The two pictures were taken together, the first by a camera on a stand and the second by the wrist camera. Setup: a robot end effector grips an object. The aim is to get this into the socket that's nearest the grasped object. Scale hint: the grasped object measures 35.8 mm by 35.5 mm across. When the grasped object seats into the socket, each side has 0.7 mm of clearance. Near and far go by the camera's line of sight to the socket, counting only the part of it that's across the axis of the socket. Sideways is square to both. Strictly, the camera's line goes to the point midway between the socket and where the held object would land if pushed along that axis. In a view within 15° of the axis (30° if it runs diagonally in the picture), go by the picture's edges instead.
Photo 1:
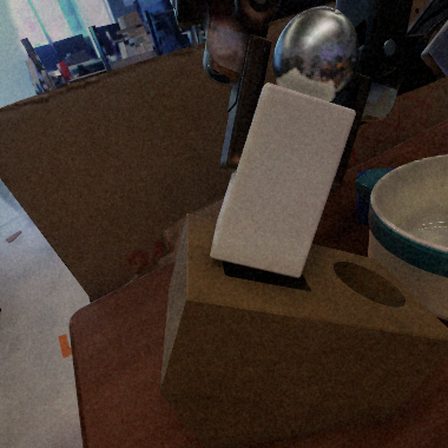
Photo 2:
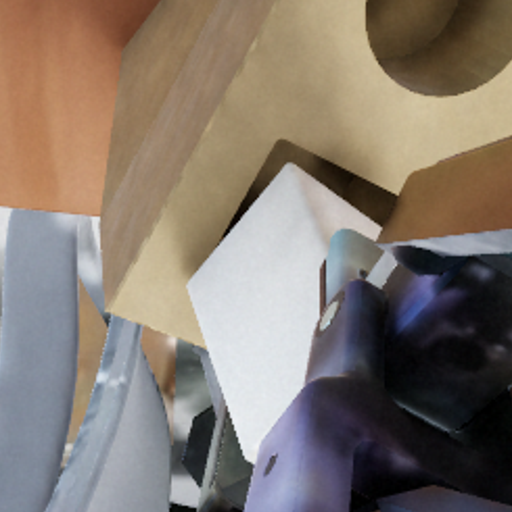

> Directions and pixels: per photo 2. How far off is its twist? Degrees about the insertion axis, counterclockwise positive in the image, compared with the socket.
-9

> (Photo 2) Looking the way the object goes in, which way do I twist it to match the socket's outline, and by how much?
Counterclockwise, 9°

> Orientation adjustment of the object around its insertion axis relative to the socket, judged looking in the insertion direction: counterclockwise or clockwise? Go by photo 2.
counterclockwise

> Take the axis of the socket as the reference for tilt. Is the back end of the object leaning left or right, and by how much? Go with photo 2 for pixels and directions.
Left, 3°

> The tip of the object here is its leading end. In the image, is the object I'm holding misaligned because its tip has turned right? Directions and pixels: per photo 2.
Yes

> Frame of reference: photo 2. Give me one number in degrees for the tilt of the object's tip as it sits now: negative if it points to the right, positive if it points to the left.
-3°

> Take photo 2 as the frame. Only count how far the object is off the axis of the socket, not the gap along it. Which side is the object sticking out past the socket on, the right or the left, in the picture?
left

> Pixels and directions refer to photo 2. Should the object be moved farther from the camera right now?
No

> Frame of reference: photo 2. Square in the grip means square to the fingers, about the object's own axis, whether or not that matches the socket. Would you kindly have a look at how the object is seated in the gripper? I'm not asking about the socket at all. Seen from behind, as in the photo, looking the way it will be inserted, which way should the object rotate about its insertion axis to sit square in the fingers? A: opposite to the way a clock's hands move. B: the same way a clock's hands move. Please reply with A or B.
A

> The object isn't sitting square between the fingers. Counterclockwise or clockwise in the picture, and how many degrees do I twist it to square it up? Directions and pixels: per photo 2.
Counterclockwise, 8°

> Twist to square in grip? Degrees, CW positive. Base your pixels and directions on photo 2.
-8°
